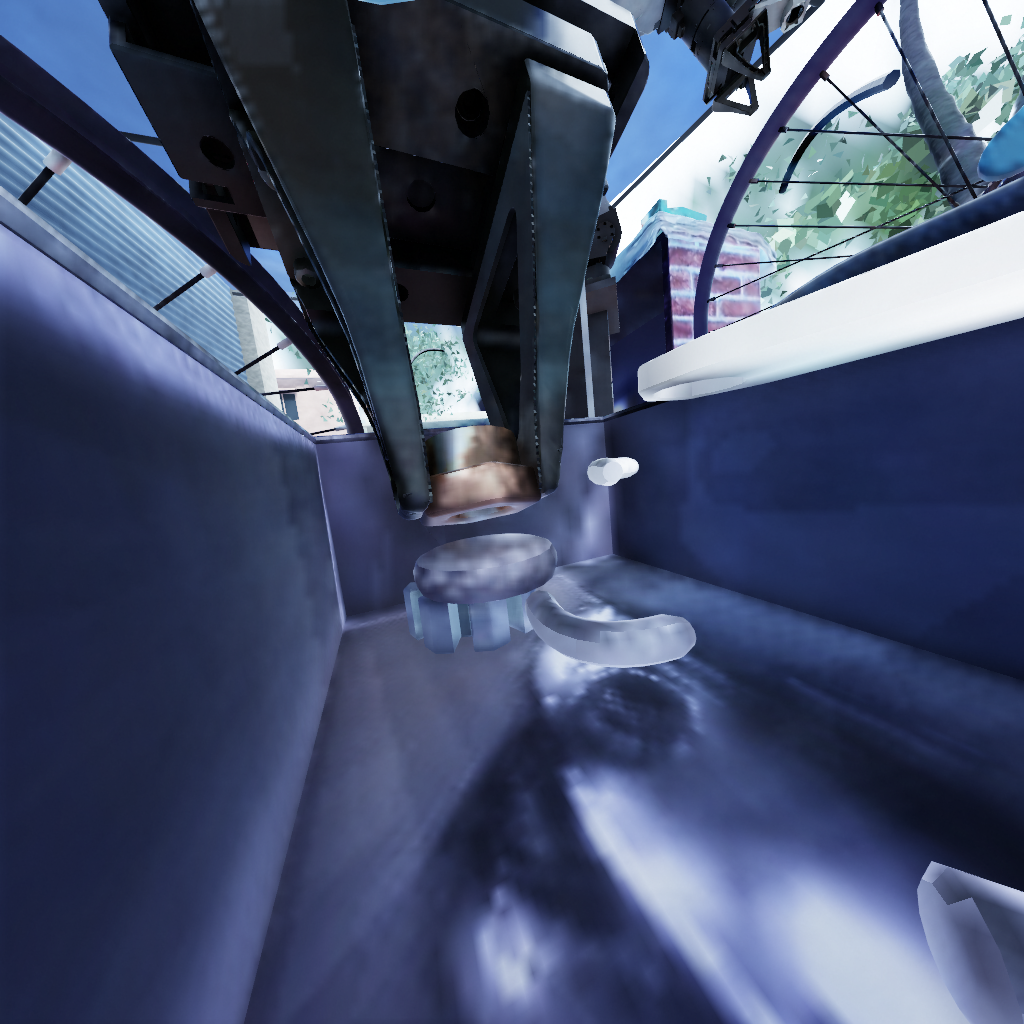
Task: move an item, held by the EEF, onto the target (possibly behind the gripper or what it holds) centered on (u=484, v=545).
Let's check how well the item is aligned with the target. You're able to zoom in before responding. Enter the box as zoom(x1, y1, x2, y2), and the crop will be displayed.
zoom(370, 370, 600, 600)
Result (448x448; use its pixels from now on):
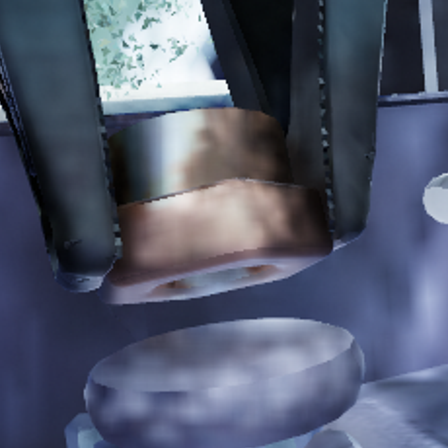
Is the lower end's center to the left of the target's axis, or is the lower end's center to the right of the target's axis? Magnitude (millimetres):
0 mm
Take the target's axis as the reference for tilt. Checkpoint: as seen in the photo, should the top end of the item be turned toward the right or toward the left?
right
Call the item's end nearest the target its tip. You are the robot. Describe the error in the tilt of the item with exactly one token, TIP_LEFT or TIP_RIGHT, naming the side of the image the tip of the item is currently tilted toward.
TIP_RIGHT
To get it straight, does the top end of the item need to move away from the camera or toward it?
Toward
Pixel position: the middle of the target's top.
[223, 341]
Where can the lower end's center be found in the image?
[216, 281]
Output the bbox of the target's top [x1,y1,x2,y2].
[92, 314, 354, 381]
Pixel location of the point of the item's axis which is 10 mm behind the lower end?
[200, 197]
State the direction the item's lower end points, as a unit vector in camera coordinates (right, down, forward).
[0.20, 0.97, -0.12]
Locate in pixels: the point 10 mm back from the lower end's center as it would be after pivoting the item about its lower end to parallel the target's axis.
[205, 193]
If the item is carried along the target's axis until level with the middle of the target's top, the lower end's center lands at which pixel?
[223, 342]
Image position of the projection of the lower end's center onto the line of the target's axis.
[216, 281]
